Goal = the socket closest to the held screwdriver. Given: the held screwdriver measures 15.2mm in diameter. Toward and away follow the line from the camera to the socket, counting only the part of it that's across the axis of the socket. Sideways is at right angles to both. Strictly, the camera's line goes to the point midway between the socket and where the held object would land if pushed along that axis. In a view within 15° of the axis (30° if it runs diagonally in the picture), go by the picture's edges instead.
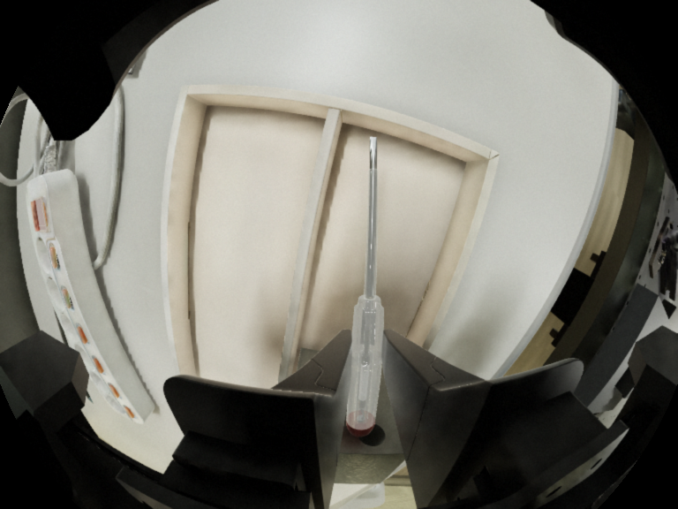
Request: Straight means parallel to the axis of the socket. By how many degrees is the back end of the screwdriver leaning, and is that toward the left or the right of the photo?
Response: 15°, toward the left.

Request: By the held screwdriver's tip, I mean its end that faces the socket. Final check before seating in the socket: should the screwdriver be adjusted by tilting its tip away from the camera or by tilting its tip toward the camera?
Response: It should be adjusted by tilting its tip 2° away from the camera.

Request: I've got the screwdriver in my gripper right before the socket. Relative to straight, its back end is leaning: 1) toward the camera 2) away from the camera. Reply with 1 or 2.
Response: 2
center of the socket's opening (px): (371, 434)
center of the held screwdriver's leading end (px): (359, 429)
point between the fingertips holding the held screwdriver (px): (362, 340)
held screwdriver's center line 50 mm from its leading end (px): (366, 356)
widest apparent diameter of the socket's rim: 29 px
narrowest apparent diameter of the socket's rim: 22 px
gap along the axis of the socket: 3 mm
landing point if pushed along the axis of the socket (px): (358, 432)
